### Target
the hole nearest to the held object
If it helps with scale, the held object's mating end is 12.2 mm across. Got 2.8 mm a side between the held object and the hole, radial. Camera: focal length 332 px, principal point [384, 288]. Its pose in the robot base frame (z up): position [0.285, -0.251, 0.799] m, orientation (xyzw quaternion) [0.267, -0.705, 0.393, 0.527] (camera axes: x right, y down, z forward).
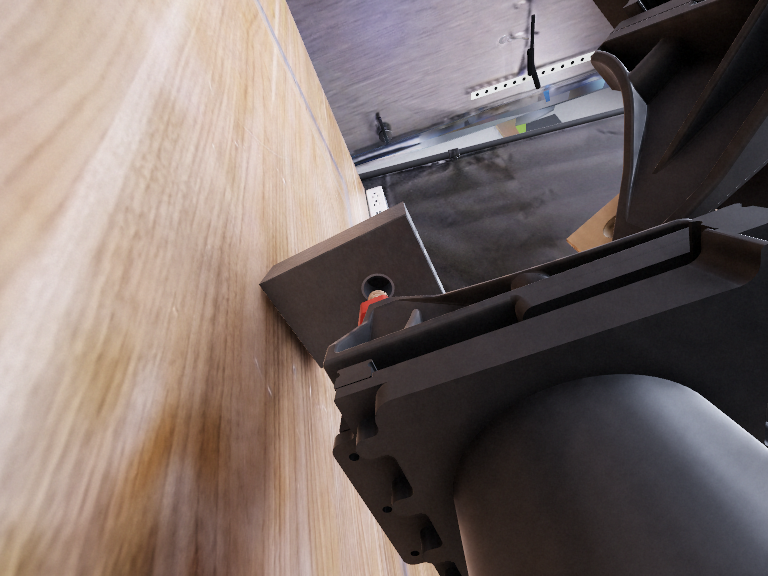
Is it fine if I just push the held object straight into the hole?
Not yet. Swing the held object's tail end 4° to the left and 3° away from the viewer, pivoting on its leading end. Move the held object 3 mm toward the viewer. Then push it straight in.
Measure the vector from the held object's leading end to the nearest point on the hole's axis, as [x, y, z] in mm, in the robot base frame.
[3.1, -0.4, 0.9]
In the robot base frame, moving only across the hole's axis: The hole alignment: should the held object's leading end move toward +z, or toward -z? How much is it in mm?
+z, 1 mm
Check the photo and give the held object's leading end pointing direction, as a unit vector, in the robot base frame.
[-0.15, -0.98, -0.09]
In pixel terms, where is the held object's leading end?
[378, 298]
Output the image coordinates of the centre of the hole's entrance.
[377, 288]
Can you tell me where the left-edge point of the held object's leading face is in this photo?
[367, 298]
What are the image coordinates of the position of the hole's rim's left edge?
[363, 288]
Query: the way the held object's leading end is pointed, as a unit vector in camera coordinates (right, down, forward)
[-0.08, -0.40, 0.91]
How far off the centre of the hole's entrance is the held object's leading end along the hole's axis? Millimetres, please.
7 mm
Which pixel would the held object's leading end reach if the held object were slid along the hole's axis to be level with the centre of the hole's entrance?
[378, 293]
